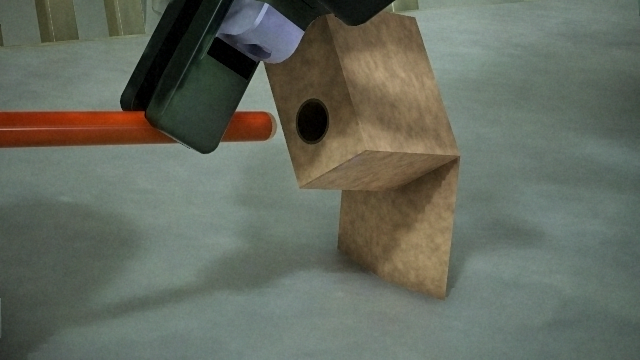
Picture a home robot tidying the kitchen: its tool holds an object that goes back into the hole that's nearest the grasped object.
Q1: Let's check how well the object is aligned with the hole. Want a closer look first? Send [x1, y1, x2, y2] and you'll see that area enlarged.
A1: [250, 60, 370, 180]
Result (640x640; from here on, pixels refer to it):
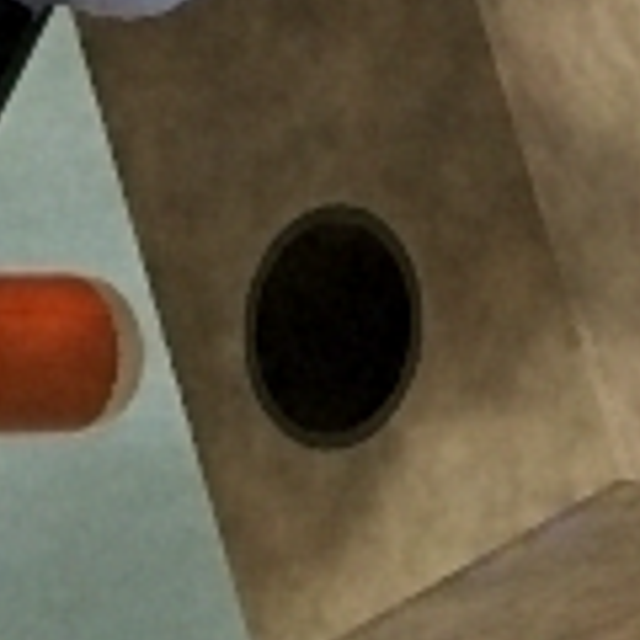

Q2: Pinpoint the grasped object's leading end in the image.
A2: (100, 353)

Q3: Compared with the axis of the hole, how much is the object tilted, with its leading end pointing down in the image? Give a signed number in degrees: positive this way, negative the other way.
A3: -4

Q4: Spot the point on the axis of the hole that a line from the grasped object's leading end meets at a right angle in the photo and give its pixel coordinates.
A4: (108, 308)

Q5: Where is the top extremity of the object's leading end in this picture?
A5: (103, 274)

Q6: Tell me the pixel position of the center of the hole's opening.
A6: (332, 327)

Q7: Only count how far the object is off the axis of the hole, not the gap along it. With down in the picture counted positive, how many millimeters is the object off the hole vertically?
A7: 2.3 mm

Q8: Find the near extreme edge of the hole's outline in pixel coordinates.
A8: (410, 333)

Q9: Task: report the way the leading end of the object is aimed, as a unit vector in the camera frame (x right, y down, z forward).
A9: [0.70, -0.04, 0.71]

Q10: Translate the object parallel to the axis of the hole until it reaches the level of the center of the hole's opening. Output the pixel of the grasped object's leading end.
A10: (324, 370)

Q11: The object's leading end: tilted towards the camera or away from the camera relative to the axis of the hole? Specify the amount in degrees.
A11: 1 degree towards
